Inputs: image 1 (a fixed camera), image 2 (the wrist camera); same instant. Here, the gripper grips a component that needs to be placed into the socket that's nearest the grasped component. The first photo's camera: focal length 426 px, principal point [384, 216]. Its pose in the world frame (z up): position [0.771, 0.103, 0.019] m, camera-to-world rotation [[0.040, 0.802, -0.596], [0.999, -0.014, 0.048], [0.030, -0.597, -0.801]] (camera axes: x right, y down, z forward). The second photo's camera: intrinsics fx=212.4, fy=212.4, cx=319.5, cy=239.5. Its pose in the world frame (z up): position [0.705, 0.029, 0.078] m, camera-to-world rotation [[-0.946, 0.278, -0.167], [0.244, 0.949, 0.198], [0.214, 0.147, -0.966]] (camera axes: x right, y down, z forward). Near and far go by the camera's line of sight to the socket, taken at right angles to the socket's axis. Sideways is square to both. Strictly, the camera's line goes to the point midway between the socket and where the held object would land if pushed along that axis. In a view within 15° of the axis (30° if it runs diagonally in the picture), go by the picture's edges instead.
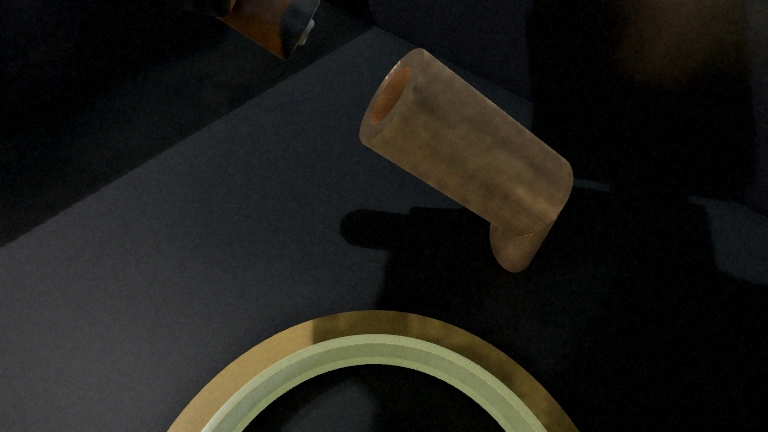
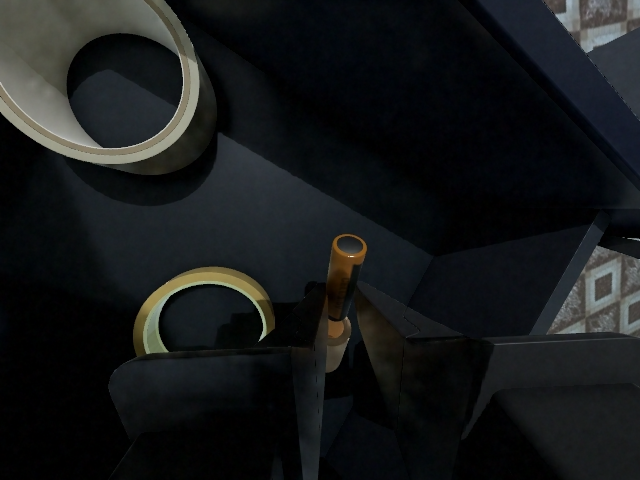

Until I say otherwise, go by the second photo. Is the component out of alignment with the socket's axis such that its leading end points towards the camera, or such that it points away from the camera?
towards

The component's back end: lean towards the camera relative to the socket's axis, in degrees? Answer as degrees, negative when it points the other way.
-2

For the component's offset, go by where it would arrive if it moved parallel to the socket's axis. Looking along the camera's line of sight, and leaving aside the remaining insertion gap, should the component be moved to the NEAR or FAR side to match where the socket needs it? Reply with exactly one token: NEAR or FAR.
FAR

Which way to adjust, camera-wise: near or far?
Far.

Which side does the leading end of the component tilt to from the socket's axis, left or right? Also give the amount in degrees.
0°
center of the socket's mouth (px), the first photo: [389, 95]
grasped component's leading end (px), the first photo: [308, 34]
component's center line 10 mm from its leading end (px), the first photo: [263, 4]
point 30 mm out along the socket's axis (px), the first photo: [269, 12]
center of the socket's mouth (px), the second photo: [331, 326]
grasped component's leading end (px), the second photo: [335, 311]
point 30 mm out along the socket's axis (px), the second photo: [337, 300]
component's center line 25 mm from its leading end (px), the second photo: [341, 283]
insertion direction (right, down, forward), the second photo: [-0.06, 0.73, 0.68]
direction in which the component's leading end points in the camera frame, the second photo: [-0.07, 0.76, 0.65]
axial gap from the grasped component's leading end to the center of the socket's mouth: 21.7 mm
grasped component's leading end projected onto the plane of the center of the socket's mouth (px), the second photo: [331, 328]
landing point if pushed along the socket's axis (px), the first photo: [393, 93]
